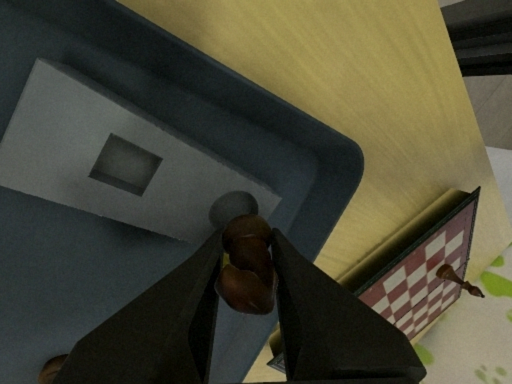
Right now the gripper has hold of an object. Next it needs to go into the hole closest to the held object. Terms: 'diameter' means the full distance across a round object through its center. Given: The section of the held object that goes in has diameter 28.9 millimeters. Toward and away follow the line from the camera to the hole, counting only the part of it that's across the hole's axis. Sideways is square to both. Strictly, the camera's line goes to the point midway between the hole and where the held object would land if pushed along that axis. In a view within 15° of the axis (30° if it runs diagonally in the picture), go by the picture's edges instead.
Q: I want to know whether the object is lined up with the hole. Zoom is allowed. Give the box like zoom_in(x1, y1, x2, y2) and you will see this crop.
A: zoom_in(140, 140, 350, 350)
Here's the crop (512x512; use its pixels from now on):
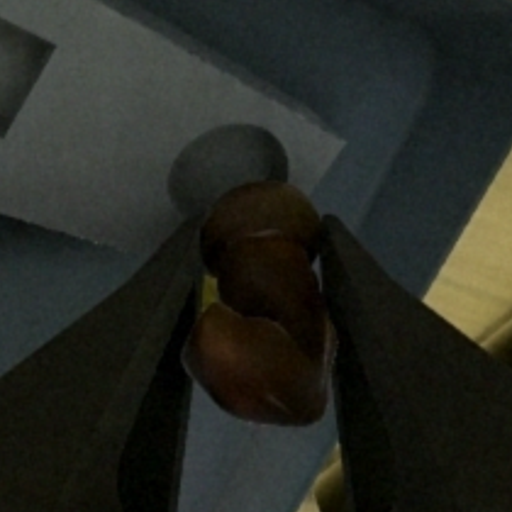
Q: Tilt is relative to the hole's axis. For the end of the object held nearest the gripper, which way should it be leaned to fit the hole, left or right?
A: right
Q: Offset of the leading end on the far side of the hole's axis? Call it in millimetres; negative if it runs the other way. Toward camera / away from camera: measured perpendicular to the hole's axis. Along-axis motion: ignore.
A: 8
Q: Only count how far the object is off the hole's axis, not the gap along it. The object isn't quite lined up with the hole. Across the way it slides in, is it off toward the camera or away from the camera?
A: away
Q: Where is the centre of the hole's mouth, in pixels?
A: (230,180)
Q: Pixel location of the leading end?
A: (259,226)
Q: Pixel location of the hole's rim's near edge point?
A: (203,132)
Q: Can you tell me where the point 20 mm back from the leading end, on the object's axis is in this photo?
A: (271,291)
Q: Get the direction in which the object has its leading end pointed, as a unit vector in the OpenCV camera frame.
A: [-0.16, -0.50, 0.85]
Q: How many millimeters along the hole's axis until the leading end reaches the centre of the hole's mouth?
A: 10 mm
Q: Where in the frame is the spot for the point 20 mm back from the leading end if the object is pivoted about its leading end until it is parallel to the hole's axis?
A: (291,282)
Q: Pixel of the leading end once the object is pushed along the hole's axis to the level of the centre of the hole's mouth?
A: (245,202)
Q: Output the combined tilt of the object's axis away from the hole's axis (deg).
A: 13
